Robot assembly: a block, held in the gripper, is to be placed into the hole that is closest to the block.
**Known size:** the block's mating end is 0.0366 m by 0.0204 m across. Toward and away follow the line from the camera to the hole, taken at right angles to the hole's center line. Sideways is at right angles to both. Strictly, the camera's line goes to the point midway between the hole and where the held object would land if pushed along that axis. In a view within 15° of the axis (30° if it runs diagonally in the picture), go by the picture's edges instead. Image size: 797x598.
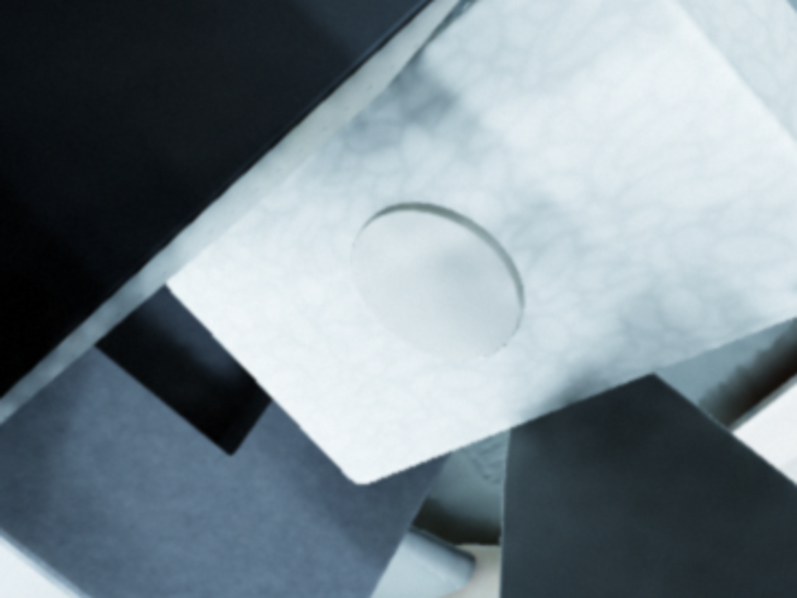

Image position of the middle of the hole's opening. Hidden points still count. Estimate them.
(183, 333)

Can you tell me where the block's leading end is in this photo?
(300, 335)

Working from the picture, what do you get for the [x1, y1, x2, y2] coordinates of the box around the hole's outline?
[48, 213, 304, 457]

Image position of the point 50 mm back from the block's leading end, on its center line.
(578, 160)

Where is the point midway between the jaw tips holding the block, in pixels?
(462, 241)

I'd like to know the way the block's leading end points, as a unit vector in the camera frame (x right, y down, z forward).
[-0.58, 0.45, 0.68]

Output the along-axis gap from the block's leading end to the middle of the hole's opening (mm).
33 mm

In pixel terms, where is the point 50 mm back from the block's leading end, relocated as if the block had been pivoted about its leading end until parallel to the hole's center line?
(513, 233)

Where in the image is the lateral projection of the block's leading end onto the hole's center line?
(247, 288)

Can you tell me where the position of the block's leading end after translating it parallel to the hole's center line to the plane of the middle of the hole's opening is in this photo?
(226, 371)

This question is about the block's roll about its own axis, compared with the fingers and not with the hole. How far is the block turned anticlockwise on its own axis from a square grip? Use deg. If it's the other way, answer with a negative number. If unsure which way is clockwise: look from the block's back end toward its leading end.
-5

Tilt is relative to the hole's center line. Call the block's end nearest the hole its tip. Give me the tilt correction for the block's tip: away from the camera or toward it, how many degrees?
Away from the camera, 15°

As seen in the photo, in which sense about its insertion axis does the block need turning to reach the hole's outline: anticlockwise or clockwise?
anticlockwise

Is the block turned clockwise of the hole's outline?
Yes.

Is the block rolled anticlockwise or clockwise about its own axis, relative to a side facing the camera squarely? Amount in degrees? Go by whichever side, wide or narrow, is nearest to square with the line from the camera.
anticlockwise, 15 deg

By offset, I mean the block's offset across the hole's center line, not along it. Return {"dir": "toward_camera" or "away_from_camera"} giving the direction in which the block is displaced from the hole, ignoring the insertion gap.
{"dir": "away_from_camera"}

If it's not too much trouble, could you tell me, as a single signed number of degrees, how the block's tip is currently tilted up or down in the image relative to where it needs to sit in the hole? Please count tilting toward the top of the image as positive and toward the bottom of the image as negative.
-3°

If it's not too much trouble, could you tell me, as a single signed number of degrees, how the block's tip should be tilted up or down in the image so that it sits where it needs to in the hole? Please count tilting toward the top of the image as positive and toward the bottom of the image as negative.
+3°

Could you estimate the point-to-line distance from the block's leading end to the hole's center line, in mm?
10 mm

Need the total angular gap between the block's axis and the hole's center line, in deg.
15 deg
